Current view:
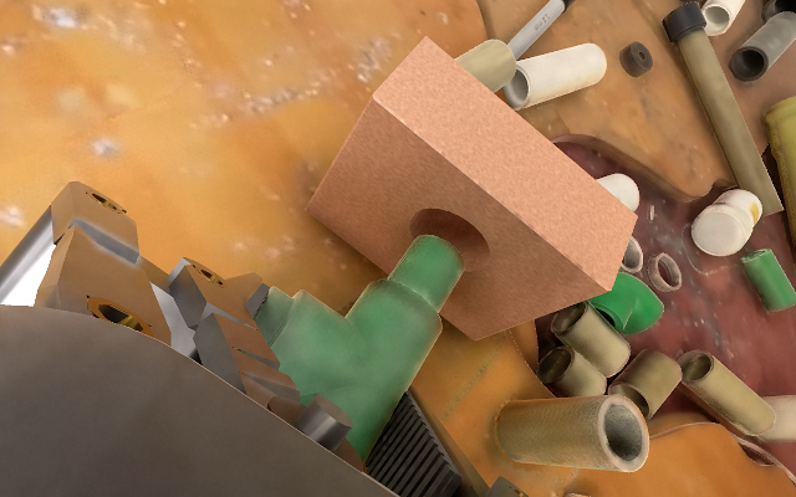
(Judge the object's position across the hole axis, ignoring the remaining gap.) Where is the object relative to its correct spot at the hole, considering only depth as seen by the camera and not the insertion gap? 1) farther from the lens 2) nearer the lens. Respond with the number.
1
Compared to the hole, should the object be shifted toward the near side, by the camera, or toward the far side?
Toward the near side, 5 mm.
